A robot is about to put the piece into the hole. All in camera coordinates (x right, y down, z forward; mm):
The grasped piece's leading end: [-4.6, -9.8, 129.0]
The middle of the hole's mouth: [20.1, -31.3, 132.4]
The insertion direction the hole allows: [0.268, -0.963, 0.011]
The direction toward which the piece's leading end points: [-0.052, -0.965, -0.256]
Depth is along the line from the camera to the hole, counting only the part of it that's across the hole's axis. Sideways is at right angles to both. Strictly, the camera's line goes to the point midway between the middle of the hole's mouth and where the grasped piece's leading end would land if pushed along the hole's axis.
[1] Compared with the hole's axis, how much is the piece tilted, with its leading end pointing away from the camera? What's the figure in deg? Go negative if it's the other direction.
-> -17
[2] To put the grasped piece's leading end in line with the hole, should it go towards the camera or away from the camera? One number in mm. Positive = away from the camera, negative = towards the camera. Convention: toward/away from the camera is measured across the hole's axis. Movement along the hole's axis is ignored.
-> +3
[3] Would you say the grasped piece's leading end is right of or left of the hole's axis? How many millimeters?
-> Left, 18 mm
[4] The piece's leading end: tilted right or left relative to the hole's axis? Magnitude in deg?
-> Left, 18°
